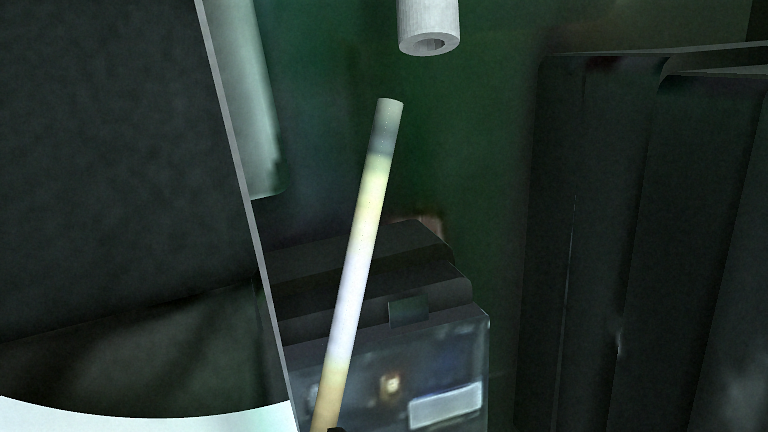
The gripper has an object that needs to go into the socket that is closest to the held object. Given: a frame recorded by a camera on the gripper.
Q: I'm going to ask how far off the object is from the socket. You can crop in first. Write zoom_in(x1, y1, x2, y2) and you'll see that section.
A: zoom_in(210, 0, 560, 350)
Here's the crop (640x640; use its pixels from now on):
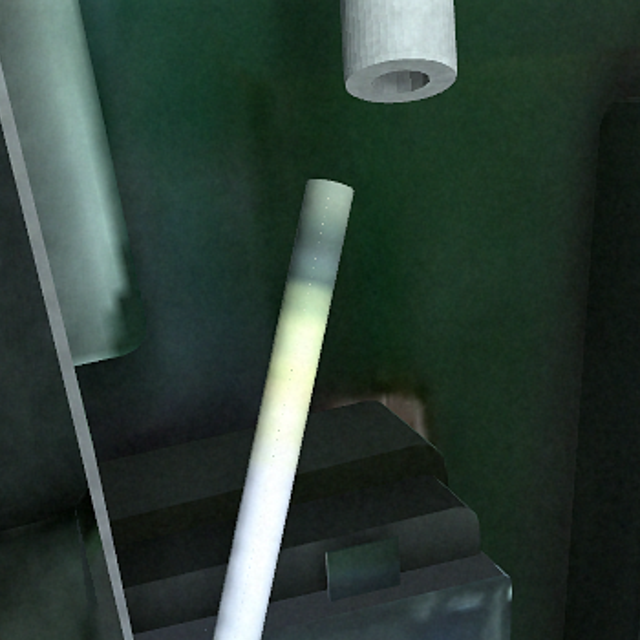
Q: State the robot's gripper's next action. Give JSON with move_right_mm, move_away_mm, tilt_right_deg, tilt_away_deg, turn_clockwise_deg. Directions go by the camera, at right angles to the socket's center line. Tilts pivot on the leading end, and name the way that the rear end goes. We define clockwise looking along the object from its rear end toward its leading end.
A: {"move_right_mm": 7.4, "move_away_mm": -2.9, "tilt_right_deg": 15, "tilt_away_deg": -2, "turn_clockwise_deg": 0}
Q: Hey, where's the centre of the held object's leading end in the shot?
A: [330, 185]
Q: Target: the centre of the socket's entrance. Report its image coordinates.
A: [400, 82]
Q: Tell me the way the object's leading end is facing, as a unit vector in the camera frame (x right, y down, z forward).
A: [0.20, -0.98, -0.03]
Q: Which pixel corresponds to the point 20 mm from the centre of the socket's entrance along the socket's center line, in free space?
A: [410, 288]
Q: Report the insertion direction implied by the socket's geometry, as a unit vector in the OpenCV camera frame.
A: [-0.05, -1.00, 0.03]
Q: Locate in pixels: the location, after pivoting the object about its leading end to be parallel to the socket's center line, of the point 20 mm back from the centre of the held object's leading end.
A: [340, 385]
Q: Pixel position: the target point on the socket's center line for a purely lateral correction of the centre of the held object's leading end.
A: [405, 172]
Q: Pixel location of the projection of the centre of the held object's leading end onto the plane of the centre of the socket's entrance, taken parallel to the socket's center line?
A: [326, 98]
